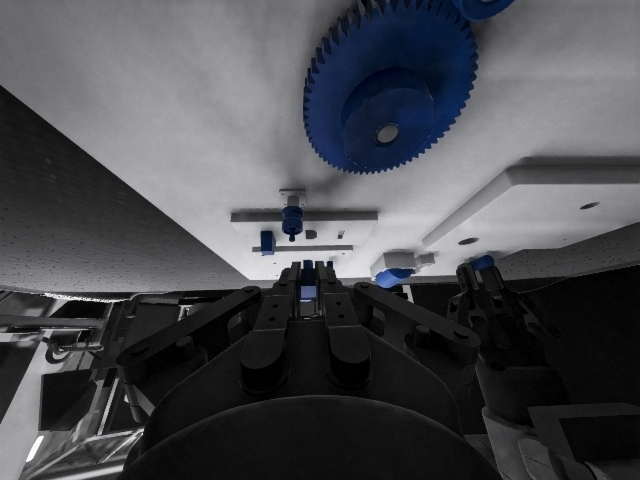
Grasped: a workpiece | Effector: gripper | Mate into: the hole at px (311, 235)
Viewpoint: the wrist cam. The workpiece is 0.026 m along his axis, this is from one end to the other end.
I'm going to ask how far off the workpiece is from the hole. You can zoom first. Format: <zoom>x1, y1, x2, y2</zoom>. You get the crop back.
<zoom>260, 200, 370, 310</zoom>
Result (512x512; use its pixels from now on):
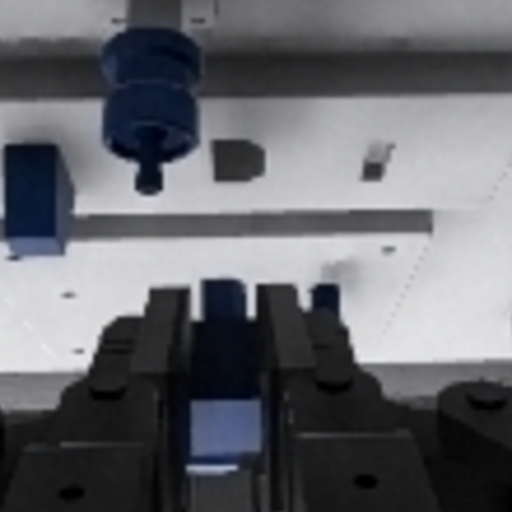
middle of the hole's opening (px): (237, 163)
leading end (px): (224, 301)
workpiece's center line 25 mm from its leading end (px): (226, 424)
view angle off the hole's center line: 64°
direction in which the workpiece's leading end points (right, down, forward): [-0.06, -0.77, 0.64]
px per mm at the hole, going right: 5.2
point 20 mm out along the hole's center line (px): (238, 261)
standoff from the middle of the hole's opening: 24.7 mm
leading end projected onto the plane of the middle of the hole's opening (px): (223, 184)
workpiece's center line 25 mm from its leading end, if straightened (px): (224, 435)
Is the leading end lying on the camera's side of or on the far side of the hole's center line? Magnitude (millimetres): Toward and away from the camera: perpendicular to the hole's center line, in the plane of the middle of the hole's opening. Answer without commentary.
far side, 9.7 mm
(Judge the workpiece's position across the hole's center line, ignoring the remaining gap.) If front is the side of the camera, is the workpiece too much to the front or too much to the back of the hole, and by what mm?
Too much to the back, 9.7 mm.
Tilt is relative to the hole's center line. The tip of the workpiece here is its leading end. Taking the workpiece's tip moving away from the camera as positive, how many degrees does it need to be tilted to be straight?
-15°
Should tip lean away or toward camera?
toward
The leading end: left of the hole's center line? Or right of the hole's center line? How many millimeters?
left, 2.8 mm
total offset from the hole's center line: 10.1 mm
